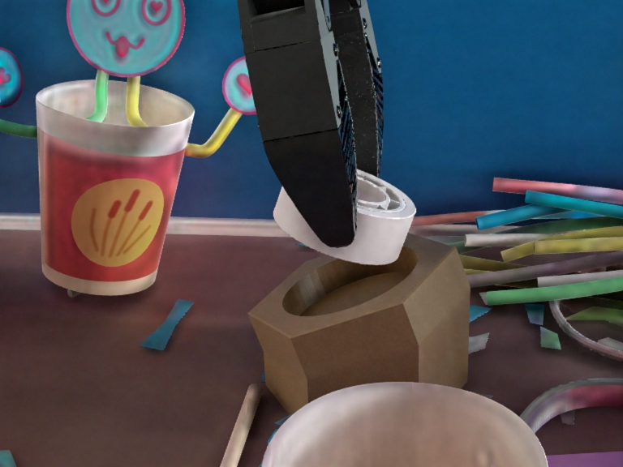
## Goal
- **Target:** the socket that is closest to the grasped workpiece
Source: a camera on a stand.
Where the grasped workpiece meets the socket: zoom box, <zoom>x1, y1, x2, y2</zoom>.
<zoom>230, 140, 520, 430</zoom>
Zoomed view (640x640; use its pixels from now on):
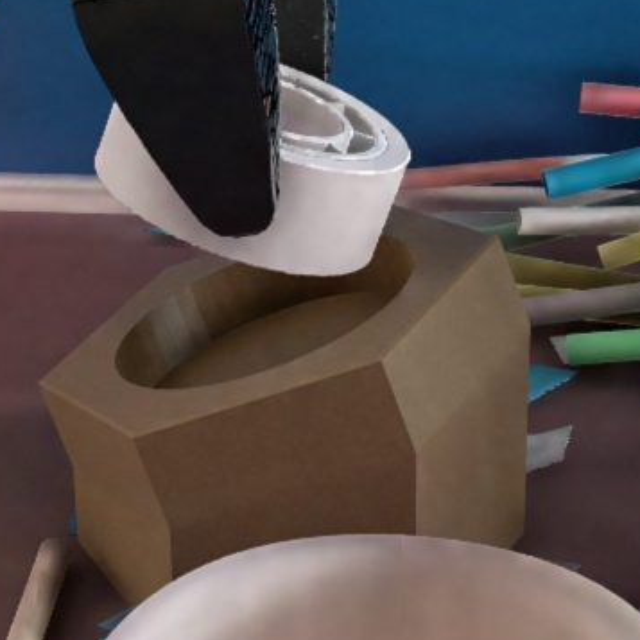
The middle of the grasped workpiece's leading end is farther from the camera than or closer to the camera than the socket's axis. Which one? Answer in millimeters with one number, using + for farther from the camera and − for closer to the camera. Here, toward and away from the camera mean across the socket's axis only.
-2.8
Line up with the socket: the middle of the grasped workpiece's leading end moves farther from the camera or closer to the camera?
farther
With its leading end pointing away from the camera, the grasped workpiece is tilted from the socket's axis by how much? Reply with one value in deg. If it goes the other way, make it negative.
7
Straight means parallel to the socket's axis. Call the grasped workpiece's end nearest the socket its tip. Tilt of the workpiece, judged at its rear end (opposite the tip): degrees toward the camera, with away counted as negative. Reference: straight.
7°
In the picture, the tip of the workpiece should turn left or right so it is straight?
right
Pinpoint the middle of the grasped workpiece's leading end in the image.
[233, 206]
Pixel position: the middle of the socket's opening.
[263, 308]
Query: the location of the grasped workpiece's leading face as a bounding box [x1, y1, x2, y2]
[94, 140, 371, 276]
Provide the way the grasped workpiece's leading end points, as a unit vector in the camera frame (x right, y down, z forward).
[-0.32, 0.89, 0.34]
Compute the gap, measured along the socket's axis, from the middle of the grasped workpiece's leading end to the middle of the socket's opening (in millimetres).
21.0 mm
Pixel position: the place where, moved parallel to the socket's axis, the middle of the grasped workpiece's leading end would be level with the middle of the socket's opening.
[273, 310]
